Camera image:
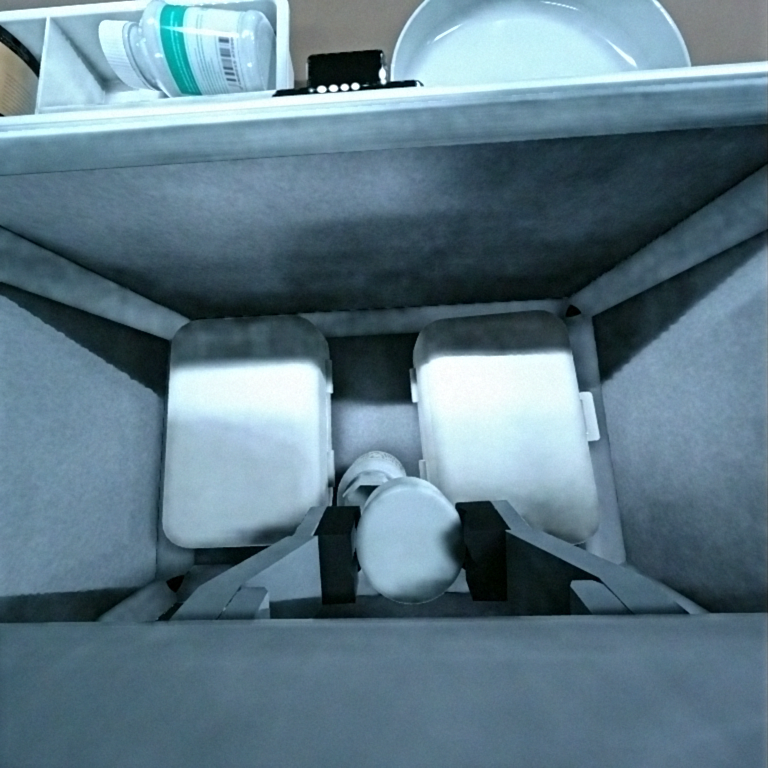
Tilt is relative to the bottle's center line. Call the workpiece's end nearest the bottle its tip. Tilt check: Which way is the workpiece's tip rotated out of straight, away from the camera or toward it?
The tip is rotated 4° away from the camera.
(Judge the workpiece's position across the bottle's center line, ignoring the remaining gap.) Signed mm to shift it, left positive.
12.9 mm
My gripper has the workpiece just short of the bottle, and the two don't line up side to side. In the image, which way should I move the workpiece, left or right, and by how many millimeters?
Left, 12.9 mm
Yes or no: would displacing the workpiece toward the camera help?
No
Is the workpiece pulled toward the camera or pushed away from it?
pulled
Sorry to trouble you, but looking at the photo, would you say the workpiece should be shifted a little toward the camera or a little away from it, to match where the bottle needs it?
away
